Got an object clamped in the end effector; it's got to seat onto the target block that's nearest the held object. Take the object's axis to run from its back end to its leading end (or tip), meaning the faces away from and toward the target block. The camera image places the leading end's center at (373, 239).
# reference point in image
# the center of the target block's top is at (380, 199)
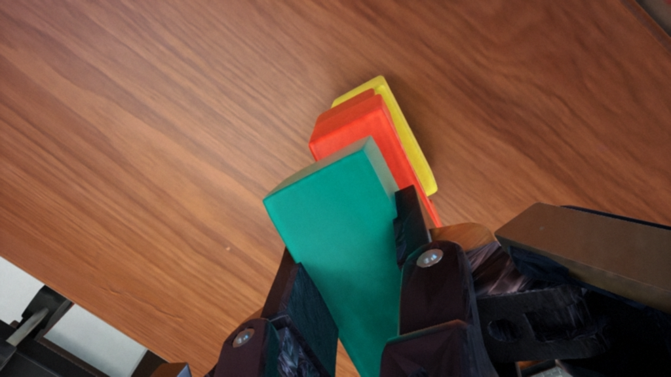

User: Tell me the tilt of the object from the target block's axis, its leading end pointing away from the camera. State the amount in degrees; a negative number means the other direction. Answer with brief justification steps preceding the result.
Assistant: If it were straight, the object would be seen about 28° from end-on
It's seen about 21° from end-on
Its back end leans 28 - 21 = 7° toward the camera, so its leading end points away from the camera
Answer: 7
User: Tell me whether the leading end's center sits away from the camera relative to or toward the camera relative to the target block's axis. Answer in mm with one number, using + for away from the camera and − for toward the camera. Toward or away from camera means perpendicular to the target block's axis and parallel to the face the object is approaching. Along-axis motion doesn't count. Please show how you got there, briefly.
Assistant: Leading end at (373, 239), target block at (380, 199)
Gap along the axis ≈ 23.9 mm
Pushed straight on, it lands at (373, 207)
Its miss has a component of 7.8 px away from the camera
Scale that way ≈ 2.56 px/mm
Offset = 7.8 / 2.56 = 3.0 mm
Answer: 3.0
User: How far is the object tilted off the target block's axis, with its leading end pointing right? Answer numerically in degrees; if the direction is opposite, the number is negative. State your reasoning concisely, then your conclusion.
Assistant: Leading end at (373, 239)
20 mm back along its center line: (369, 265)
If it were straight, that would be at (374, 275)
The difference has a component of 4.4 px left
At about 3.74 px/mm, that's 4.4 / 3.74 = 1.2 mm
Its back end leans asin(1.2 / 20) = 3° that way, so its leading end points right
Answer: 3
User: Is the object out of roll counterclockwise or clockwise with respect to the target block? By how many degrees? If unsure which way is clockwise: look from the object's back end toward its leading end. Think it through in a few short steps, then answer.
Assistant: Across its leading end, its midline runs from (333, 257) to (416, 220)
Matched to the target block, that would run from (332, 256) to (416, 221)
So it's rolled about 2° counterclockwise
Answer: 2 degrees counterclockwise
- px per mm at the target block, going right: 2.8
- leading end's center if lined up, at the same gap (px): (382, 230)
